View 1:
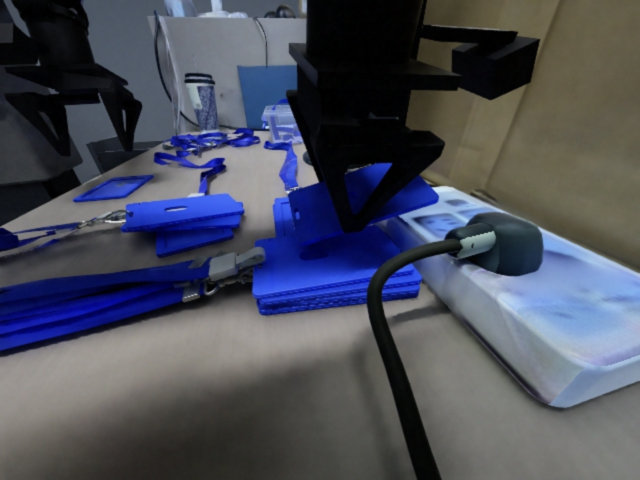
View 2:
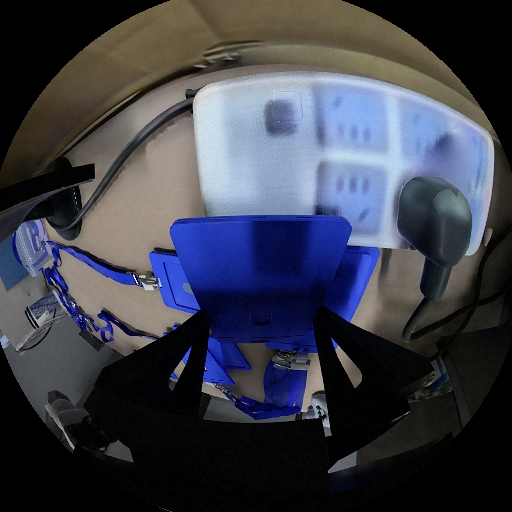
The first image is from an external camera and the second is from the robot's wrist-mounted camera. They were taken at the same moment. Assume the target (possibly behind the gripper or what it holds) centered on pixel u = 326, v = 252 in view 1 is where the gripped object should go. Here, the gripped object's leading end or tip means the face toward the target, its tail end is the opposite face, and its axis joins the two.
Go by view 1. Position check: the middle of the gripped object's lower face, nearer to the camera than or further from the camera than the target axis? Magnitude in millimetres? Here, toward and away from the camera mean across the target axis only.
Further, 41 mm
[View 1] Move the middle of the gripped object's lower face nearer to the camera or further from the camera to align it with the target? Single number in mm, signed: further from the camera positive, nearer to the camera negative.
-41
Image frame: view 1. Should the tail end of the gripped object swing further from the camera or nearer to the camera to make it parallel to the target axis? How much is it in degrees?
Further, 17°
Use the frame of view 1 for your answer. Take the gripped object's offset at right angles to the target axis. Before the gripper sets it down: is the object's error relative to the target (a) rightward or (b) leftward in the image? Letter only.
a
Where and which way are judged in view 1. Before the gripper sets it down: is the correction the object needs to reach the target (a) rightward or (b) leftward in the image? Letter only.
b
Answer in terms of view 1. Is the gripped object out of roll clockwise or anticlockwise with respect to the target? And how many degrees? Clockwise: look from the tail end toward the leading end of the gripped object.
Clockwise, 2°
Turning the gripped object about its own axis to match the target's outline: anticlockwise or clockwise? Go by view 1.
Anticlockwise
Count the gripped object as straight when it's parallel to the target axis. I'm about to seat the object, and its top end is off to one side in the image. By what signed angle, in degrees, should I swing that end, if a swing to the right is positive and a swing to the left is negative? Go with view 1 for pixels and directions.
10°
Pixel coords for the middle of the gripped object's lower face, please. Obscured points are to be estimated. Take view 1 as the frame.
(355, 198)
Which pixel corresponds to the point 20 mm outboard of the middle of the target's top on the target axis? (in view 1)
(326, 229)
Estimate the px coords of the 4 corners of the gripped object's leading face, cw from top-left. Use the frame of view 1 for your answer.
(288, 196), (400, 159), (441, 202), (299, 248)
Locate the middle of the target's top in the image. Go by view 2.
(310, 313)
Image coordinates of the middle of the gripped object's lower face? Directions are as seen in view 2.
(261, 301)
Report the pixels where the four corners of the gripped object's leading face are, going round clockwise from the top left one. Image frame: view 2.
(170, 218), (350, 215), (302, 335), (217, 338)
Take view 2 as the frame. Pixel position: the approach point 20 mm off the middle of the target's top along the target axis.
(309, 334)
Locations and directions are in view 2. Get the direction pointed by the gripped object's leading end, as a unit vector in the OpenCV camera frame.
[-0.02, -0.68, 0.73]
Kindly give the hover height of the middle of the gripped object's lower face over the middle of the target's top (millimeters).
28 mm
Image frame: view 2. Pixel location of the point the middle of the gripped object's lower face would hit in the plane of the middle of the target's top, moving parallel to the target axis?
(269, 274)
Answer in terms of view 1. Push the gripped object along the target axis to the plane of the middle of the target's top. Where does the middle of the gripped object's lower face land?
(354, 227)
